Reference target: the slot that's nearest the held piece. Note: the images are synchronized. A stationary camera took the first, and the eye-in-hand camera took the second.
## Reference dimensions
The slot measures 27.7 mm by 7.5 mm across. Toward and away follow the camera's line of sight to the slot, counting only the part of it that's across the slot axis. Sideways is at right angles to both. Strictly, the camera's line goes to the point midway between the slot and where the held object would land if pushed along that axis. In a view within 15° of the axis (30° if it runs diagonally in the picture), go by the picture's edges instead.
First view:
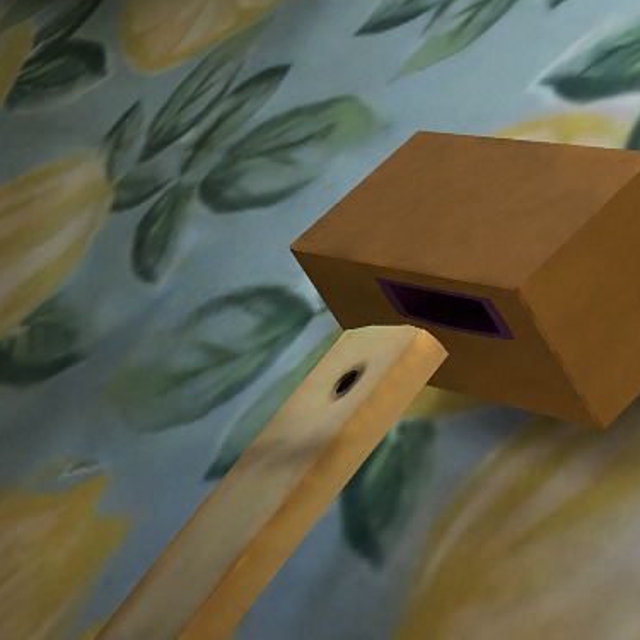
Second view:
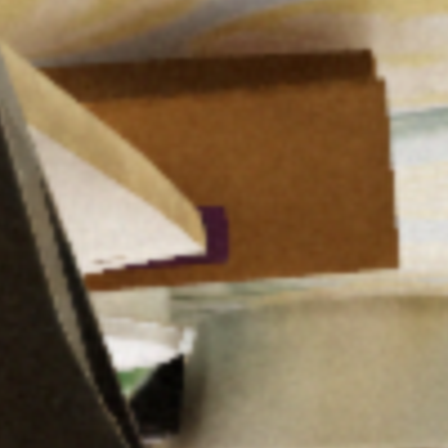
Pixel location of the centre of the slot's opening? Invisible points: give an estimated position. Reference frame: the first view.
(443, 309)
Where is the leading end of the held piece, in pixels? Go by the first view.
(402, 335)
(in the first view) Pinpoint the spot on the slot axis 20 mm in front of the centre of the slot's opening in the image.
(359, 389)
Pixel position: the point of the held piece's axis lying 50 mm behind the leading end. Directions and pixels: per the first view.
(210, 574)
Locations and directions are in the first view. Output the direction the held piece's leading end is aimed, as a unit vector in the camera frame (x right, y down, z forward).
[0.57, -0.71, 0.41]
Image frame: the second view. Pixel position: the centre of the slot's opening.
(116, 239)
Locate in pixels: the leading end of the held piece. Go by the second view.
(122, 247)
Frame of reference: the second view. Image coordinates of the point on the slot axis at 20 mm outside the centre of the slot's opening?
(102, 244)
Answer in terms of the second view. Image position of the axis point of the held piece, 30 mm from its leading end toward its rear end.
(85, 229)
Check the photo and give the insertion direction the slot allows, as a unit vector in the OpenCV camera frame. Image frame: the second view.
[0.21, 0.04, 0.98]
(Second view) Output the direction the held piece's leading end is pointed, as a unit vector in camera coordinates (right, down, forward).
[0.27, 0.15, 0.95]
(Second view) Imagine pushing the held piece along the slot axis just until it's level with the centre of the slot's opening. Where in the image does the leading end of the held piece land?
(126, 245)
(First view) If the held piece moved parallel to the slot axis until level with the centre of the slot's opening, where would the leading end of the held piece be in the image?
(435, 304)
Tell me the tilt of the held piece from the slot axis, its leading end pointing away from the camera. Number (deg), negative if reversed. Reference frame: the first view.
0
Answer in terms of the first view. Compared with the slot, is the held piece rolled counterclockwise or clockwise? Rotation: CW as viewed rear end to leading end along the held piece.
counterclockwise
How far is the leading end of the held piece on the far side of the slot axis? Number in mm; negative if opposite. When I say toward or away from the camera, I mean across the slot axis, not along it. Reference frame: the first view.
+1
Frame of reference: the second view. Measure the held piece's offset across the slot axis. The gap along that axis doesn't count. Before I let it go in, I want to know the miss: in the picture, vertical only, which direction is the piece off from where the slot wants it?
Down
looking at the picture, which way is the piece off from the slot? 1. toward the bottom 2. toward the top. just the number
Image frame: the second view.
1
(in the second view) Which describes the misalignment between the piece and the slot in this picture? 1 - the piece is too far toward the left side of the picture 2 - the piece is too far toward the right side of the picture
2
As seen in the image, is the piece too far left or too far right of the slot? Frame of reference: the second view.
Too far right
